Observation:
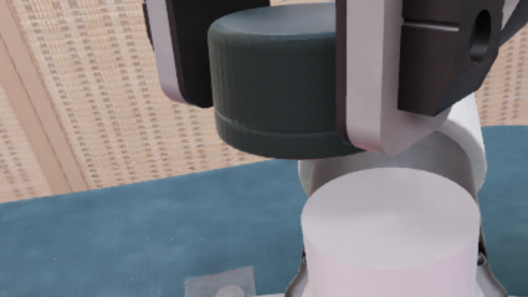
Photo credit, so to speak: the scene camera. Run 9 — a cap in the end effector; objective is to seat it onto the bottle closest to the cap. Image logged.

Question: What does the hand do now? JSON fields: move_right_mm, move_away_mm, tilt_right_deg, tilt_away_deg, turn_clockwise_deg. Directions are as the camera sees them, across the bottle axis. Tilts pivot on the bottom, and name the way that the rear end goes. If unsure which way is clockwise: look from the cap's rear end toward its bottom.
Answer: {"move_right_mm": 11.5, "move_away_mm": -14.0, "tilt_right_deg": -3, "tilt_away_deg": -4, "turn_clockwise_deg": 0}

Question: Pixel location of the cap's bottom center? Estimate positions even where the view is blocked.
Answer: [310, 122]

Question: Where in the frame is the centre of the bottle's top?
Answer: [388, 210]

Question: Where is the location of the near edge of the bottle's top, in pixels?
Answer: [398, 268]

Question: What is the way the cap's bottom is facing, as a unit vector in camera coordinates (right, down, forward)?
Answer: [0.05, 0.90, 0.43]

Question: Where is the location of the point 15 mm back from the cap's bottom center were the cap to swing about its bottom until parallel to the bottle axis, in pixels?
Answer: [301, 35]

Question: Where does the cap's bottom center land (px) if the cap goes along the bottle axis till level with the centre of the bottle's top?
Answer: [315, 170]
